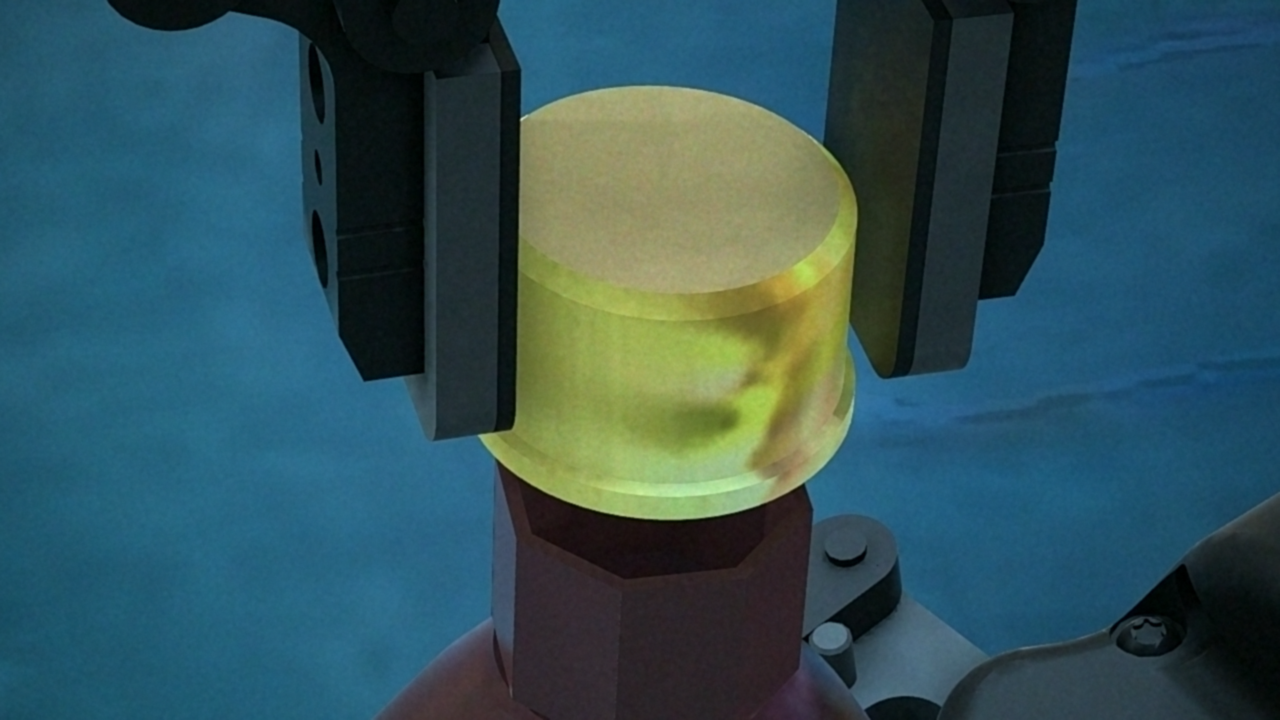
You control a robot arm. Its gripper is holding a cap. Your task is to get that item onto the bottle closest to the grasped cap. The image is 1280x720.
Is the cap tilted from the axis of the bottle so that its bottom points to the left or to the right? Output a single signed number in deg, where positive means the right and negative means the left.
-1
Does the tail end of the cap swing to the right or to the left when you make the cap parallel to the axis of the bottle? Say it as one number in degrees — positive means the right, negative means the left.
-1
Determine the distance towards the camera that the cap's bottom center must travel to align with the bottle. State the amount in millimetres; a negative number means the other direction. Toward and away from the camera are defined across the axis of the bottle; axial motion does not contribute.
2
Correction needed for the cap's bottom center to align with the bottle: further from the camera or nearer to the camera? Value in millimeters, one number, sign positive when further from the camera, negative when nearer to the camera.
-2
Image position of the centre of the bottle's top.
(654, 483)
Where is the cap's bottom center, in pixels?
(658, 395)
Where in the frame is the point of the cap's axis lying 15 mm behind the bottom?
(667, 258)
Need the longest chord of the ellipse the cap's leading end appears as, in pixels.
390
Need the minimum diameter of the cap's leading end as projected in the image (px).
249
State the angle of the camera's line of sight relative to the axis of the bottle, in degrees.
48
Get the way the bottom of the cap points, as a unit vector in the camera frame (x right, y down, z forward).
[-0.05, 0.76, 0.64]
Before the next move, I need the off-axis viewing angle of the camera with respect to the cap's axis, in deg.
49
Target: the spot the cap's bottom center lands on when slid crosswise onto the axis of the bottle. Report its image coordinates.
(658, 408)
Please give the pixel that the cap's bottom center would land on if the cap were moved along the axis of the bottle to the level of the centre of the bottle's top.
(654, 470)
